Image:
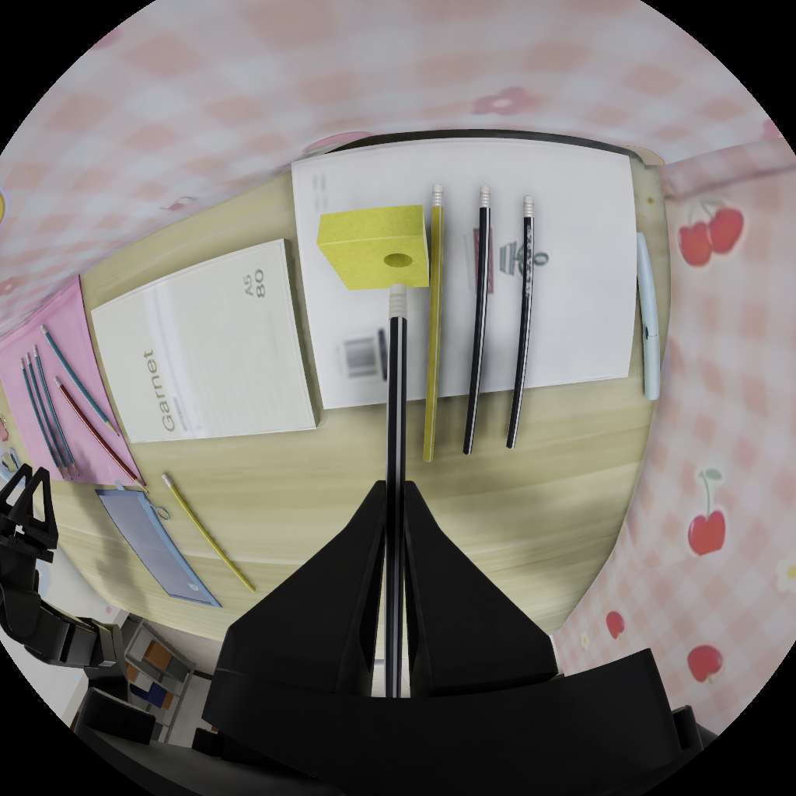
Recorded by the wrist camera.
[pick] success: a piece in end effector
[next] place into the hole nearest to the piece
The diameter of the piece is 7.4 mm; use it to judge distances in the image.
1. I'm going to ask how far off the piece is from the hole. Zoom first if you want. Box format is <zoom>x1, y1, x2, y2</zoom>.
<zoom>320, 240, 460, 380</zoom>
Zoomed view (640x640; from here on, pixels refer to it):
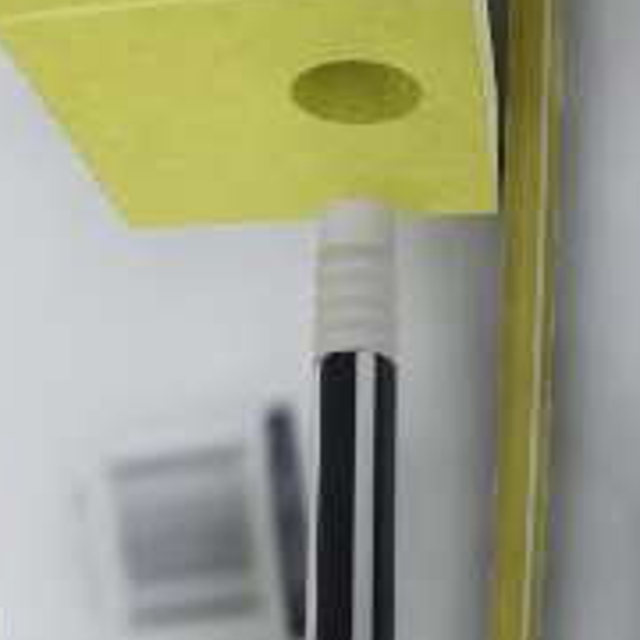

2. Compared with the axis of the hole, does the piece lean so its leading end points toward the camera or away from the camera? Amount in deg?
Away, 4°

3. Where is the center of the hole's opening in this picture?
(356, 93)

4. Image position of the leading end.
(357, 210)

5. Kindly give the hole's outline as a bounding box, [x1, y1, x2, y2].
[290, 60, 423, 124]

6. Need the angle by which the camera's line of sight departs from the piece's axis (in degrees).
61°

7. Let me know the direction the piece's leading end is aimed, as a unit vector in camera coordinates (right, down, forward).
[0.01, -0.99, 0.17]

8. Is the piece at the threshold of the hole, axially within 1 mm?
No

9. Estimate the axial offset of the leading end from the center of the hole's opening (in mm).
11.9 mm

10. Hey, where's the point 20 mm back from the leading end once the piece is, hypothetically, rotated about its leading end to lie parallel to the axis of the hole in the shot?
(353, 425)

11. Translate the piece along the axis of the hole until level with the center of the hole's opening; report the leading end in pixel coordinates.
(360, 95)
